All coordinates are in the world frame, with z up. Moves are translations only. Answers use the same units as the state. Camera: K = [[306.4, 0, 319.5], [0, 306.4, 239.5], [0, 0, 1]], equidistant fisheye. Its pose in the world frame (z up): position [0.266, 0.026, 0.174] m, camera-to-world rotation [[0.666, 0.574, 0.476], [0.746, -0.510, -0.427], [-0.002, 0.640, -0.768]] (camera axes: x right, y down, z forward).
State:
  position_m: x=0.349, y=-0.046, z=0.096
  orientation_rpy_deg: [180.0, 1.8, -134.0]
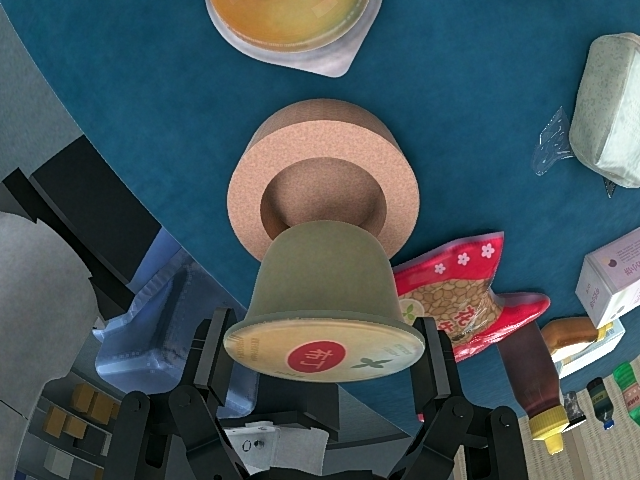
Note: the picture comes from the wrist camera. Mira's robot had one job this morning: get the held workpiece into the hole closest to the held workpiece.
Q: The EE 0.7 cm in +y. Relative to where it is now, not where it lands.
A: x=0.000, y=0.007, z=0.000
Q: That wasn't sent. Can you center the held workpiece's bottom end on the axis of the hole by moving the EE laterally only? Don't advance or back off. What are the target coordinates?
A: x=0.340, y=-0.040, z=0.096
